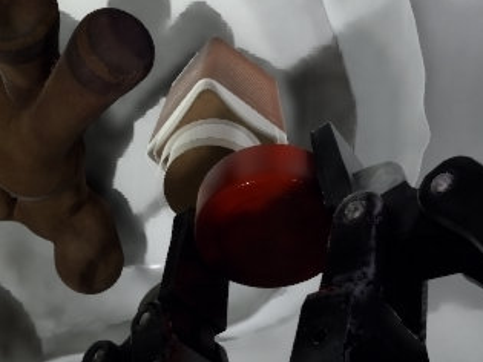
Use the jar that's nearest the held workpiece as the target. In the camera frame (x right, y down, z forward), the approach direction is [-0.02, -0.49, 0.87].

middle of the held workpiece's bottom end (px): (270, 205)
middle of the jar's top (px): (211, 189)
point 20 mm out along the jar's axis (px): (207, 225)
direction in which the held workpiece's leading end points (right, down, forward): [-0.02, -0.57, 0.82]
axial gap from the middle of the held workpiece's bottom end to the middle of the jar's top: 14.3 mm
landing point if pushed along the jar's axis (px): (268, 180)
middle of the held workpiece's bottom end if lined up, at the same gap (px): (208, 214)
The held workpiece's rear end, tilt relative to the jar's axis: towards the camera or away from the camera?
away
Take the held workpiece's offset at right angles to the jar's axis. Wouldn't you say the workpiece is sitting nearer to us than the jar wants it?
Yes
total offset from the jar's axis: 19.1 mm
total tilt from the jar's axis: 6°
